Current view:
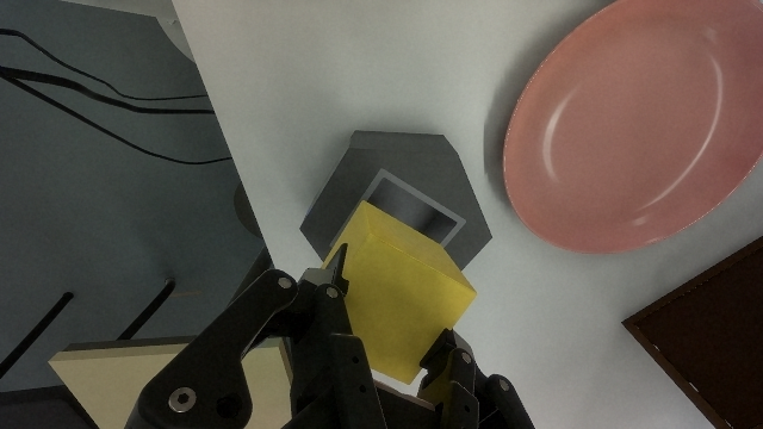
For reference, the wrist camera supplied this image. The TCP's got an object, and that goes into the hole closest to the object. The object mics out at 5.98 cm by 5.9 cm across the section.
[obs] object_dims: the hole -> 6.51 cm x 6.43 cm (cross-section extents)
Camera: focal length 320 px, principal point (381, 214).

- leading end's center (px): (378, 260)
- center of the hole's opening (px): (396, 233)
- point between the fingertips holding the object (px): (385, 276)
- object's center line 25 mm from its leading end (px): (382, 279)
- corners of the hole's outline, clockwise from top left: (383, 176), (458, 222), (407, 281), (337, 244)
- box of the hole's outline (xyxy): [337, 176, 458, 281]
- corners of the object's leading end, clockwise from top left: (362, 199), (441, 245), (392, 315), (314, 276)
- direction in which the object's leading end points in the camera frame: [-0.10, -0.28, 0.95]
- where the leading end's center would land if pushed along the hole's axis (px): (379, 232)
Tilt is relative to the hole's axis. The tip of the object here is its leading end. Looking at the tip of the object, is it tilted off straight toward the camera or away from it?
Away
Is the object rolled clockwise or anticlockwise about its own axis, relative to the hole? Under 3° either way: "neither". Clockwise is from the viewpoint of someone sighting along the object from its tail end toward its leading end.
neither
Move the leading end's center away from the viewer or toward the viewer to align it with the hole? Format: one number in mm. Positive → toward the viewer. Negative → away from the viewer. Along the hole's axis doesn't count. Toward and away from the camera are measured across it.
-1.1
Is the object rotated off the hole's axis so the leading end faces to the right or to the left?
left
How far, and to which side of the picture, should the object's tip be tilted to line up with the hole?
6.4° to the right
